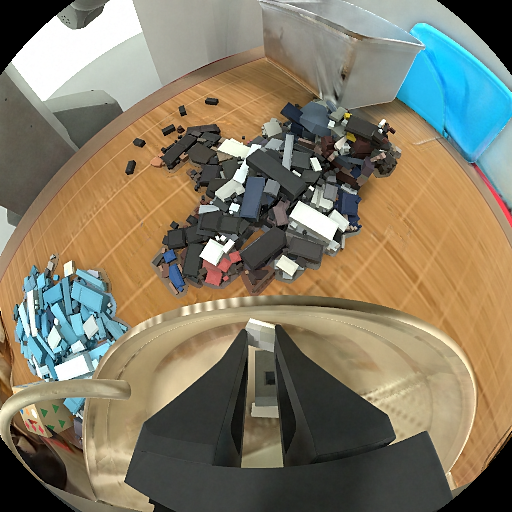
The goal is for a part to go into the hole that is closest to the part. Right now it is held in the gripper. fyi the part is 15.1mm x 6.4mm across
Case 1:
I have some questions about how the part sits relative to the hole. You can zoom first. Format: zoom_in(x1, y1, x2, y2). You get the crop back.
zoom_in(200, 300, 320, 420)
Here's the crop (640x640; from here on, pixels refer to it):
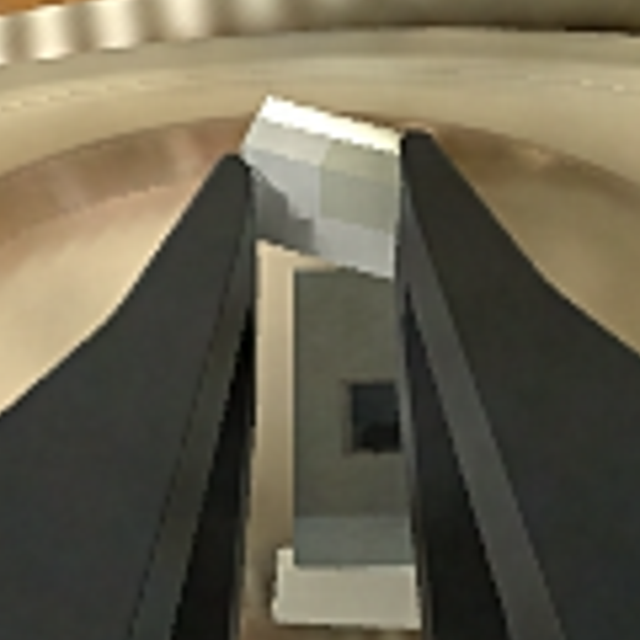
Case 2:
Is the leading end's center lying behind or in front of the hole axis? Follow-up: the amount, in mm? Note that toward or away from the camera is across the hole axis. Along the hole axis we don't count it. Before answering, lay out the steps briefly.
Leading end at (330, 235), hole at (432, 413)
Gap along the axis ≈ 28.3 mm
Pushed straight in, it lands at (329, 397)
Its miss has a component of 11.1 px away from the viewer
Scale that way ≈ 6.67 px/mm
Offset = 11.1 / 6.67 = 1.7 mm
Answer: behind, 1.7 mm
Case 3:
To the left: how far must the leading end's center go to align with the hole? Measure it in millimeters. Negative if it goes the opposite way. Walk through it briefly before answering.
Leading end at (330, 235), hole at (432, 413)
Gap along the axis ≈ 28.3 mm
Pushed straight in, it lands at (329, 397)
Its miss has a component of 103.8 px to the left
Scale that way ≈ 8.65 px/mm
Offset = 103.8 / 8.65 = 12.0 mm
Answer: -12.0
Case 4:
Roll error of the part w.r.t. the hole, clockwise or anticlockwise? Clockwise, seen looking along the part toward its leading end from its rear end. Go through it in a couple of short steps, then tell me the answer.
Across its leading end, its midline runs from (261, 215) to (402, 254)
Matched to the hole, that would run from (256, 236) to (405, 233)
So it's rolled about 21° clockwise
Answer: clockwise
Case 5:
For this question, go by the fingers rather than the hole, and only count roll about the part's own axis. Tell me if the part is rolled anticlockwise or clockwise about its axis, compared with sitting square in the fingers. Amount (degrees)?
clockwise, 20°
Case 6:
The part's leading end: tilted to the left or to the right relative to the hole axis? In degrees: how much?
0°
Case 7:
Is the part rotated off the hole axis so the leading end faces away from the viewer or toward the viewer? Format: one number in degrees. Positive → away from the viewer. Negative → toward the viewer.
+9
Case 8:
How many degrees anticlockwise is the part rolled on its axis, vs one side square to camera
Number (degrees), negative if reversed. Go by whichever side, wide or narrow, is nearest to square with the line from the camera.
-19
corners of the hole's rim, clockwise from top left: (348, 382), (507, 375), (519, 442), (351, 451)
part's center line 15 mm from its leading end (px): (331, 142)
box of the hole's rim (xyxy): [348, 375, 519, 451]
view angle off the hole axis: 36°
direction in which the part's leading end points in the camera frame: [0.02, 0.85, 0.52]
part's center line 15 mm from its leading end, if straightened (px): (331, 124)
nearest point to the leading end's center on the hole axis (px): (450, 251)
